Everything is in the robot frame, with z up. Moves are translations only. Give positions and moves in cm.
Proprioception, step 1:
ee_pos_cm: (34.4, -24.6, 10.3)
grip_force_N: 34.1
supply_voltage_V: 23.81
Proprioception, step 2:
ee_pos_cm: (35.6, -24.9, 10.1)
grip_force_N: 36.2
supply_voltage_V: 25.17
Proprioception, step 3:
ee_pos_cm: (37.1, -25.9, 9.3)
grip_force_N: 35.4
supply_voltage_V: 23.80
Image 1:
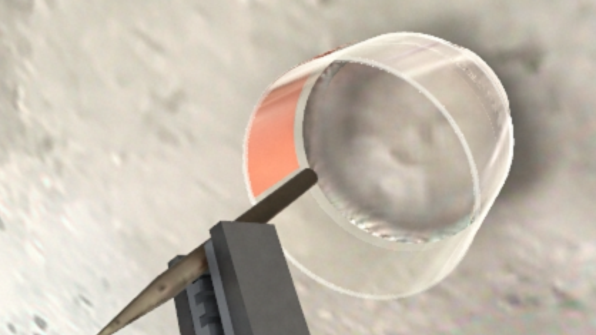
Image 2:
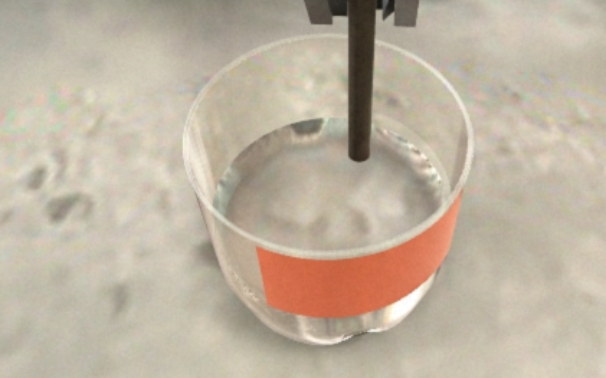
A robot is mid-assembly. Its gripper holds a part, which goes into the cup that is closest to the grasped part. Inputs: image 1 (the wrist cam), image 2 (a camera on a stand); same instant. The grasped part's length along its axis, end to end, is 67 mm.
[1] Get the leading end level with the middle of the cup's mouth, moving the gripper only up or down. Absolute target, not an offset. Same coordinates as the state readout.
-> (37.1, -25.9, 9.1)
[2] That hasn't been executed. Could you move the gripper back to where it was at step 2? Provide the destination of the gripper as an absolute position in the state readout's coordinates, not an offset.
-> (35.6, -24.9, 10.1)
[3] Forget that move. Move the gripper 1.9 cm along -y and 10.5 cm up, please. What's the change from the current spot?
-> (0.0, -1.9, 10.5)
